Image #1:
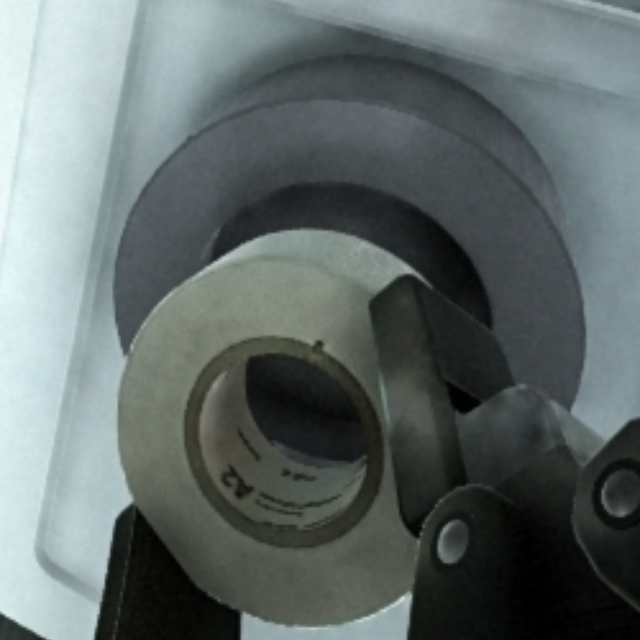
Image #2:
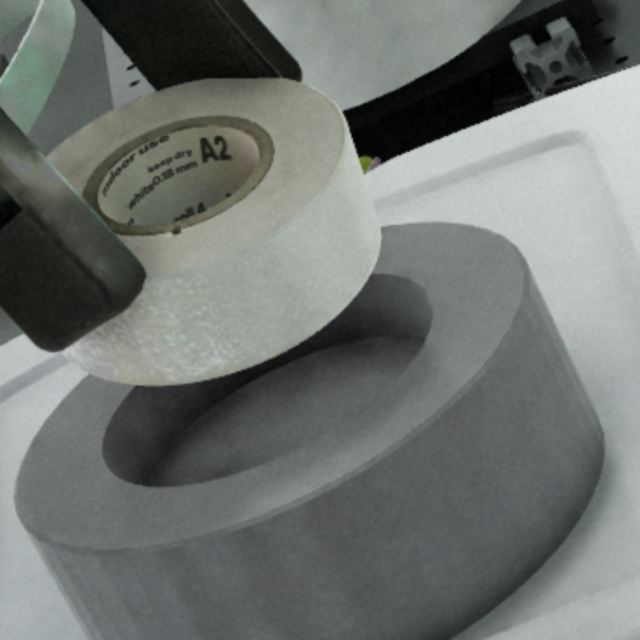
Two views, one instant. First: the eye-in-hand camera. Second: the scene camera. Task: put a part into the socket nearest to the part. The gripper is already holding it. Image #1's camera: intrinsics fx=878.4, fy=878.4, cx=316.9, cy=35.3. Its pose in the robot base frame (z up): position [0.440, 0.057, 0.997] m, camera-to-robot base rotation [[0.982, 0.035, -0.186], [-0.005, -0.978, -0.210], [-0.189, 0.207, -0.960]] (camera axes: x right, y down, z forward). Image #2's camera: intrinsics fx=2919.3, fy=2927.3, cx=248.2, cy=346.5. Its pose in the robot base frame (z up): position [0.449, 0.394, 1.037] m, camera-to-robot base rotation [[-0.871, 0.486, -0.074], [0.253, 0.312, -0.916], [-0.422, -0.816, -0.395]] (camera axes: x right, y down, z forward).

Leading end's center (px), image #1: [317, 389]
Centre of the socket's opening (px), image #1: [337, 326]
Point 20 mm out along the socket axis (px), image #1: [317, 389]
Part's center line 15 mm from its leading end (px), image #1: [290, 428]
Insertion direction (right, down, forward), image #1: [0.19, -0.21, 0.96]
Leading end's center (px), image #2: [215, 276]
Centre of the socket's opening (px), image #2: [265, 376]
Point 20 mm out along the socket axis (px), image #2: [212, 273]
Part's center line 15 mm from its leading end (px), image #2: [186, 200]
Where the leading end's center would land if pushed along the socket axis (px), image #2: [265, 374]
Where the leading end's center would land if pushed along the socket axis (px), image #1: [336, 330]

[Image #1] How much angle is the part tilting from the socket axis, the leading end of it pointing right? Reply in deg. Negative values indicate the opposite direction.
8

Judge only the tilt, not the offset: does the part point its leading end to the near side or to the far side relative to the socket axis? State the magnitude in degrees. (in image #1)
Far side, 10°

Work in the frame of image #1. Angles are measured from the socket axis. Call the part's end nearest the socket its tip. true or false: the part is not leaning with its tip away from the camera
false

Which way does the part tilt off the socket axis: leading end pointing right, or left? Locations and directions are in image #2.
Left

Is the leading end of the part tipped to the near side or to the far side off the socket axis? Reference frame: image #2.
Far side

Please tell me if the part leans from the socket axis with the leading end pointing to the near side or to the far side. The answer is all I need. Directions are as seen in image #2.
Far side
